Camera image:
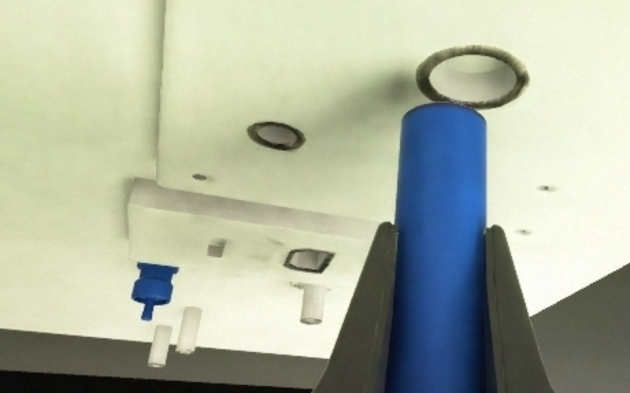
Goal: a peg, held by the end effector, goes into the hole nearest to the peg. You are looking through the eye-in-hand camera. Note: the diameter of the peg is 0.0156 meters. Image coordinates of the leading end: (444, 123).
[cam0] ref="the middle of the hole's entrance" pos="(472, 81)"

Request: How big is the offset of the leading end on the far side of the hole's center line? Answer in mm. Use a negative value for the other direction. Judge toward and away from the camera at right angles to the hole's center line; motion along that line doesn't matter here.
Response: -4.2

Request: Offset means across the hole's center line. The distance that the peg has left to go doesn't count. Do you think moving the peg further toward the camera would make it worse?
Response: Yes

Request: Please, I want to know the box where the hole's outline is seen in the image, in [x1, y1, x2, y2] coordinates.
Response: [429, 54, 516, 104]

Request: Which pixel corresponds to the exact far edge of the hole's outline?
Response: (471, 104)

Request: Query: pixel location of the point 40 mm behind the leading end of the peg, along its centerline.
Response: (436, 343)

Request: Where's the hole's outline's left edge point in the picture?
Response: (428, 80)

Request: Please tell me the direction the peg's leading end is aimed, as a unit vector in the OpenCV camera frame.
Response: [0.01, -0.88, 0.47]

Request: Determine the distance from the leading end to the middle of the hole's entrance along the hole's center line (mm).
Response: 12.3 mm

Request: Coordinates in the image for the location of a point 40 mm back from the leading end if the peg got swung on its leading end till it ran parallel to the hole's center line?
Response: (437, 343)

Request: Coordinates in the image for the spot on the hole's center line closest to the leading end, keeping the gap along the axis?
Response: (472, 135)

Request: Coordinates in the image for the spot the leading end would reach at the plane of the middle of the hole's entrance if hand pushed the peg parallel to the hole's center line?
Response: (445, 68)
